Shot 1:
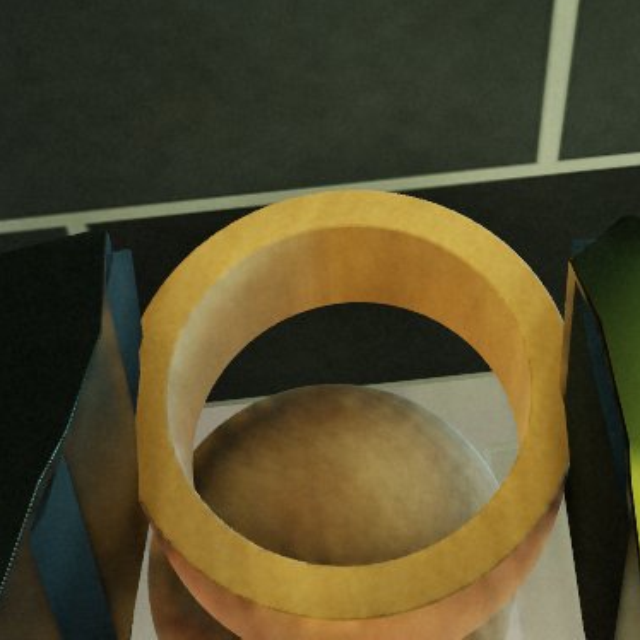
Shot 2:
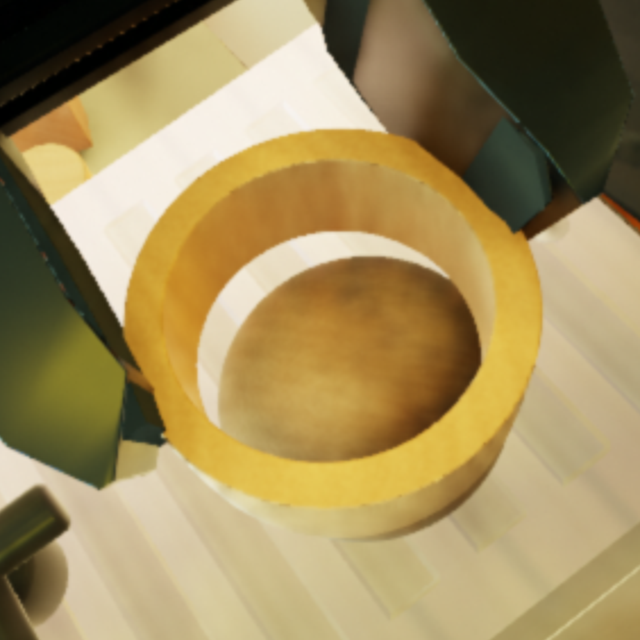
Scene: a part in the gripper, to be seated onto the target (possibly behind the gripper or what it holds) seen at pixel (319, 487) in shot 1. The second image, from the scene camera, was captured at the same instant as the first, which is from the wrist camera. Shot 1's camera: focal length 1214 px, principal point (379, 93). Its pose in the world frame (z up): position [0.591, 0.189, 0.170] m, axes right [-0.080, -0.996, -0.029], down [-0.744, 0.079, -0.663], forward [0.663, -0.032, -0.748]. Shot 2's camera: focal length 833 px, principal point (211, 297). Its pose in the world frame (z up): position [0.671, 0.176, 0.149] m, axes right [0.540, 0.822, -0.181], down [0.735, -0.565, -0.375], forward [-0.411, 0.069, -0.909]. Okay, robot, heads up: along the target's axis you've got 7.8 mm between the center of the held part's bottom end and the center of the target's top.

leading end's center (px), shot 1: (355, 447)
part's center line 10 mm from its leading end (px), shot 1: (351, 405)
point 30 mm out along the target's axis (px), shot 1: (295, 339)
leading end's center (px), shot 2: (334, 354)
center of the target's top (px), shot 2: (362, 352)
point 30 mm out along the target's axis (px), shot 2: (357, 249)
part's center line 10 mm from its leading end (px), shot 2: (326, 320)
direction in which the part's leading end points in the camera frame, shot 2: [0.21, 0.42, 0.88]
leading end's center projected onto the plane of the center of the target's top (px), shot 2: (337, 374)
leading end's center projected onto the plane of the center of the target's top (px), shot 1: (358, 480)
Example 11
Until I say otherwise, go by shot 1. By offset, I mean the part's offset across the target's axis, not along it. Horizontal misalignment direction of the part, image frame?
right
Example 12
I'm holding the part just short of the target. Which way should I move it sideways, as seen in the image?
Left.
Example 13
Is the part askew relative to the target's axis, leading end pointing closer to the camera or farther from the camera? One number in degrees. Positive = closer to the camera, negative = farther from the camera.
-3.3
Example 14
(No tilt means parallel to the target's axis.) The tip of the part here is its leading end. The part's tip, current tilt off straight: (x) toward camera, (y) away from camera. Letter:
y
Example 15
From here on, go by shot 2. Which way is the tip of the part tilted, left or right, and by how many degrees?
Right, 1.7 degrees
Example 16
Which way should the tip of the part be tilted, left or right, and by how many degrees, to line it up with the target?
Left, 1.7 degrees
